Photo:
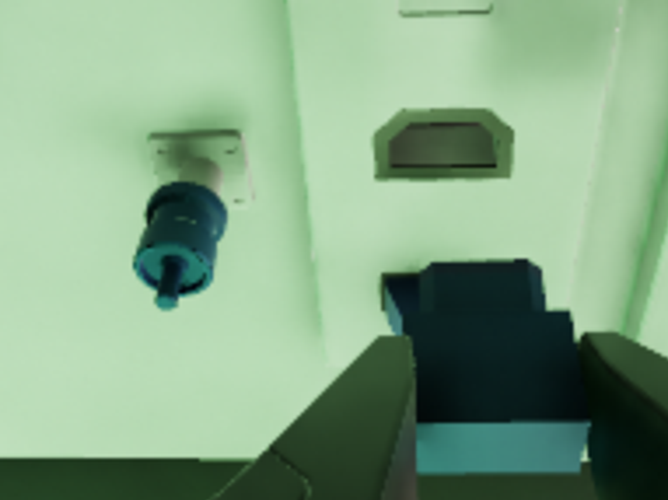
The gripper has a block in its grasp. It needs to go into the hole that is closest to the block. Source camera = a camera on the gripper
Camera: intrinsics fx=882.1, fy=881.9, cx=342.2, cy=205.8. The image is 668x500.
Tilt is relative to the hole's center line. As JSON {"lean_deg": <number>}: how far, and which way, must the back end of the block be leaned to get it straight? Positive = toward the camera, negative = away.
{"lean_deg": 3}
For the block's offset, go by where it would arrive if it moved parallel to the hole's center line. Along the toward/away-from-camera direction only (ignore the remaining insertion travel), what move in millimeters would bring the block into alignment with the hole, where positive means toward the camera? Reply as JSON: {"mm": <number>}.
{"mm": -2.6}
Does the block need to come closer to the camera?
No.
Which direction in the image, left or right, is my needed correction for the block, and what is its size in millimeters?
Left, 3.8 mm
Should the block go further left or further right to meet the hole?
left
